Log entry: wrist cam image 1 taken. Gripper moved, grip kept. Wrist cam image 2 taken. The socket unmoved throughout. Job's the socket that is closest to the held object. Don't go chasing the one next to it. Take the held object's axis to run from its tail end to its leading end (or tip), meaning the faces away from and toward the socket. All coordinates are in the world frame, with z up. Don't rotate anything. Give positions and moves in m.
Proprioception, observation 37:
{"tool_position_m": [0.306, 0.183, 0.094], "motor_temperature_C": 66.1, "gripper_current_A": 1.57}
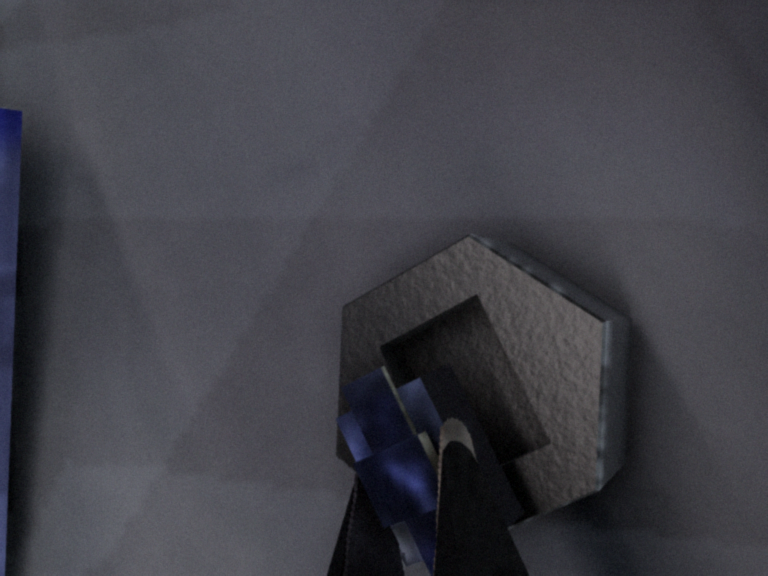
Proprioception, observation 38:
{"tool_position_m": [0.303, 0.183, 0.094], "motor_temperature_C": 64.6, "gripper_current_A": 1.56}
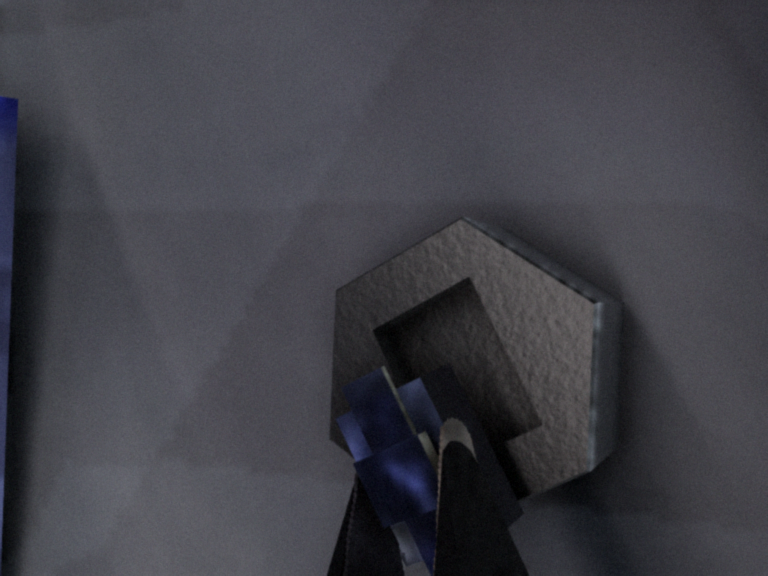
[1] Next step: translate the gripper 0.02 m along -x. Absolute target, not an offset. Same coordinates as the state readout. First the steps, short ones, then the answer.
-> Now at [0.303, 0.183, 0.094]
Move by [-0.020, 0.000, 0.000]
x: 0.303 - 0.020 = 0.283
y: 0.183 + 0.000 = 0.183
z: 0.094 + 0.000 = 0.094
So: [0.283, 0.183, 0.094]
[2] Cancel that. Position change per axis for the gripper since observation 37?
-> [-0.003, 0.000, 0.000]
